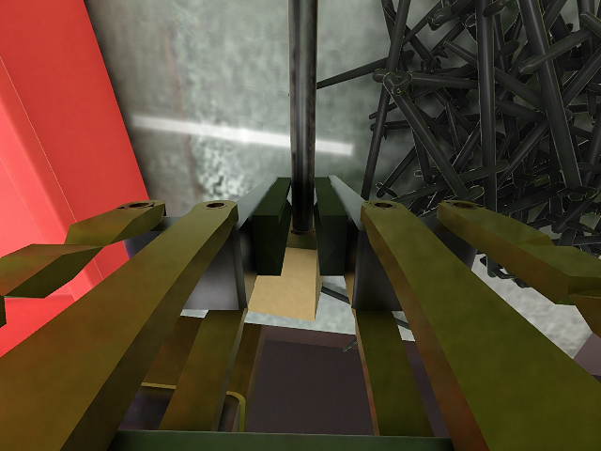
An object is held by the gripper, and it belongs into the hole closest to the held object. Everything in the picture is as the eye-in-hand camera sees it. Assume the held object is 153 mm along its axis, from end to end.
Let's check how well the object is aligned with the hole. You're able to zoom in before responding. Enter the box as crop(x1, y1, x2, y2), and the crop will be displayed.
crop(250, 140, 360, 250)
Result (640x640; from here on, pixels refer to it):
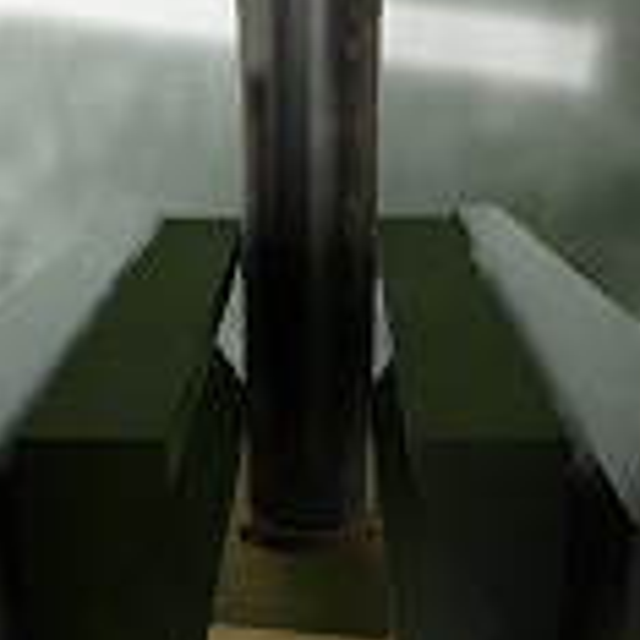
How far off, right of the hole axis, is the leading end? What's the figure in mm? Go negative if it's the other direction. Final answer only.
0
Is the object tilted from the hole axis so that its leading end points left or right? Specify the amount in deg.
Right, 0.3°
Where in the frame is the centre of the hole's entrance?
[307, 532]
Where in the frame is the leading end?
[308, 520]
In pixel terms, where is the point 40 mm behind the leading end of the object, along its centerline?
[309, 114]
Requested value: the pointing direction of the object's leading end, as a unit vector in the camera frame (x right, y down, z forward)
[0.00, 0.91, 0.41]
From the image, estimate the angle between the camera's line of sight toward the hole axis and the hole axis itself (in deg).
68.0°
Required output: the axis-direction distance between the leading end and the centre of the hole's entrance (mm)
2 mm
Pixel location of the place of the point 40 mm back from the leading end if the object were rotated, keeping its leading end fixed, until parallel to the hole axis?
[311, 112]
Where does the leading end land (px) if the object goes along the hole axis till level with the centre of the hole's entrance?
[308, 538]
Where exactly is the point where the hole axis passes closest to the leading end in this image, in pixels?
[307, 514]
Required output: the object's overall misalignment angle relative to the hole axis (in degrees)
3.4°
